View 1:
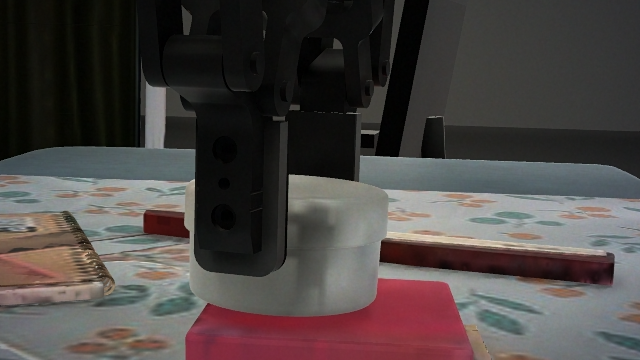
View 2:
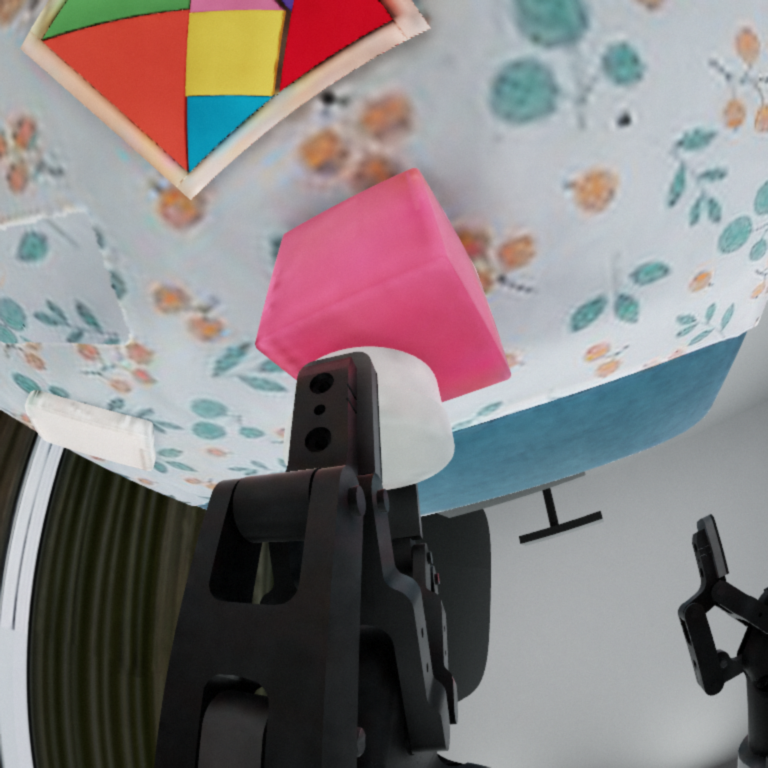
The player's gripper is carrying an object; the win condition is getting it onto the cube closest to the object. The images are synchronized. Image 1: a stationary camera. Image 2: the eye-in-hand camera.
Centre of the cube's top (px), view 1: [334, 304]
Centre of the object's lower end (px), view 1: [282, 293]
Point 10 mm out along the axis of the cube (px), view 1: [335, 269]
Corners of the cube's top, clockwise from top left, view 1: [229, 269], [459, 280], [473, 349], [178, 334]
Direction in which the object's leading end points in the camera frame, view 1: [-0.05, 0.99, 0.13]
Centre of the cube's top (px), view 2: [394, 363]
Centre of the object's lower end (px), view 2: [366, 390]
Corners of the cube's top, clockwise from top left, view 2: [251, 346], [455, 250], [512, 379], [358, 431]
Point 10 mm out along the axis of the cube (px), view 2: [396, 386]
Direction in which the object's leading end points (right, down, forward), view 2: [-0.07, -0.79, 0.61]
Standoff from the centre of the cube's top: 3.5 mm
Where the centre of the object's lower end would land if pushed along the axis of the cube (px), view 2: [366, 383]
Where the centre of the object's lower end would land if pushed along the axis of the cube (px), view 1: [282, 305]

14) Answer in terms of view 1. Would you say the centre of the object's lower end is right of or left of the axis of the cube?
Left

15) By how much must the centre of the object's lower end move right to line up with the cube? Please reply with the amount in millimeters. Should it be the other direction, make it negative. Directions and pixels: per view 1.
+14.6

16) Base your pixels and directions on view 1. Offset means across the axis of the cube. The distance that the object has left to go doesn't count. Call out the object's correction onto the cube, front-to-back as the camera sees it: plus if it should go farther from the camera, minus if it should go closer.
+2.9 mm

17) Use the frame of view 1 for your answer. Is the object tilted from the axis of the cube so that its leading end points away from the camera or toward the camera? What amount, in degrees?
Toward, 1°

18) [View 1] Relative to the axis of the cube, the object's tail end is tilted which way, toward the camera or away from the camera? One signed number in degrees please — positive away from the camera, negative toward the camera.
+1

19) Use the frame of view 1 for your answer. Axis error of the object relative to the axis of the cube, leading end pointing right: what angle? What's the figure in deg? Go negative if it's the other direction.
-1

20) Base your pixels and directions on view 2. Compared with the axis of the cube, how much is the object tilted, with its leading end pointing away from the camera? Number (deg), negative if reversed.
+2

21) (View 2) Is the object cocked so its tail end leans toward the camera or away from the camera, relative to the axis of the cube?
Toward

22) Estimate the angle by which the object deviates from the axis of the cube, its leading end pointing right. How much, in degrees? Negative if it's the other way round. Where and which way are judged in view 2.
0
